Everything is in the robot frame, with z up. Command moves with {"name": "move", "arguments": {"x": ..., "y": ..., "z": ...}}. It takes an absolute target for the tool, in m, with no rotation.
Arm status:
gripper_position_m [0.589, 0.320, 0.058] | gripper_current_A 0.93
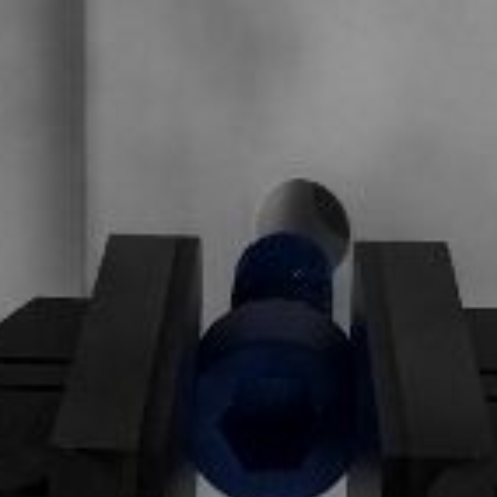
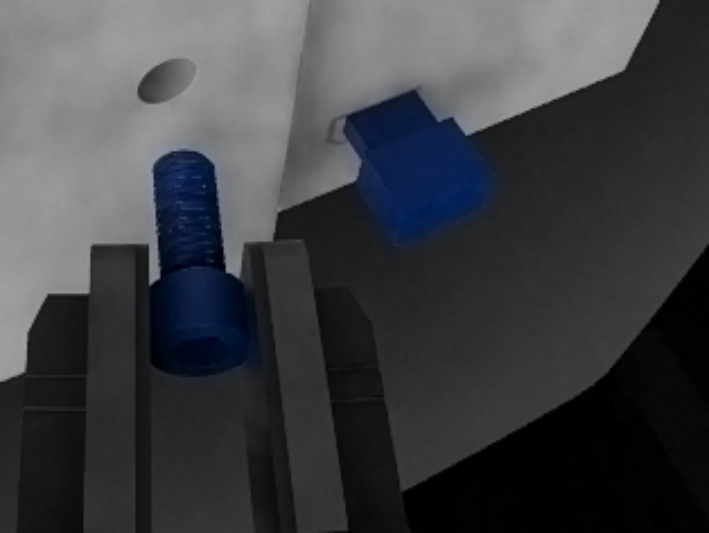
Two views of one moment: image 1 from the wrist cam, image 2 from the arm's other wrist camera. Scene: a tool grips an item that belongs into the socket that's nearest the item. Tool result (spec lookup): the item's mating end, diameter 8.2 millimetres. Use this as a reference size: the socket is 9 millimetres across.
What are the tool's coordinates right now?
[0.589, 0.320, 0.058]

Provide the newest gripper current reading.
0.93 A

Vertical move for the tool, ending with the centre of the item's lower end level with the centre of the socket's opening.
{"name": "move", "arguments": {"x": 0.589, "y": 0.320, "z": 0.044}}

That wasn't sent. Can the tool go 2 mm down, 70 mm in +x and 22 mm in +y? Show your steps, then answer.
Now at [0.589, 0.320, 0.058]
Move by [0.070, 0.022, -0.002]
x: 0.589 + 0.070 = 0.659
y: 0.320 + 0.022 = 0.342
z: 0.058 - 0.002 = 0.056
Answer: {"name": "move", "arguments": {"x": 0.659, "y": 0.342, "z": 0.056}}
